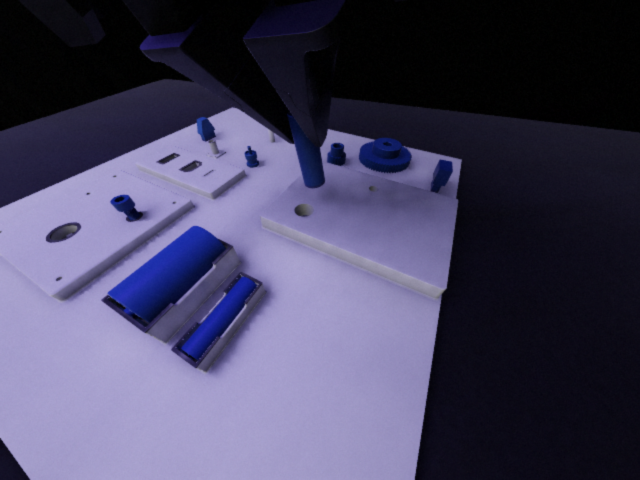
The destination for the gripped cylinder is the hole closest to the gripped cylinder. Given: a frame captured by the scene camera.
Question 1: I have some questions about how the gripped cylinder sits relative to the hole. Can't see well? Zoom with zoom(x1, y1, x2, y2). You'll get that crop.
zoom(230, 110, 370, 250)
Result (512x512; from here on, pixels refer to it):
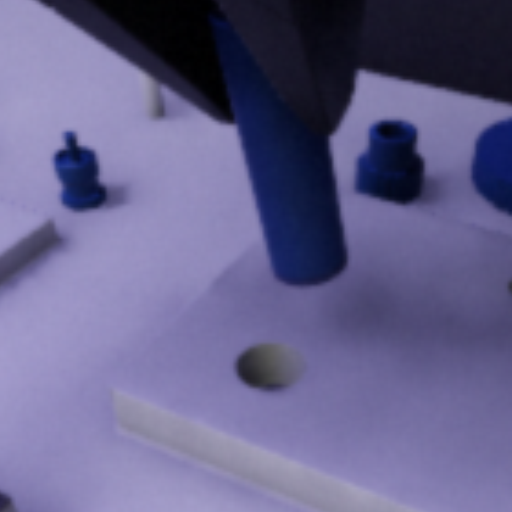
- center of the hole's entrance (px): [271, 365]
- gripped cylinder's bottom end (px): [310, 264]
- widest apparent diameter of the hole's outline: 71 px
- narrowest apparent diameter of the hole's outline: 47 px
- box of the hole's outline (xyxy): [236, 342, 306, 389]
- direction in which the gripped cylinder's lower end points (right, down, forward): [0.15, 0.64, 0.75]
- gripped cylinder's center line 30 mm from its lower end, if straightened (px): [309, 121]
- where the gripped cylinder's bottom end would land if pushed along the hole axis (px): [310, 367]

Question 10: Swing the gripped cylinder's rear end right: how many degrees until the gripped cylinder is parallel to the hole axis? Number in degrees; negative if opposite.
+9

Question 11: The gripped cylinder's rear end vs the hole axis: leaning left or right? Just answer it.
left
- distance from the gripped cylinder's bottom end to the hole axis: 9.3 mm
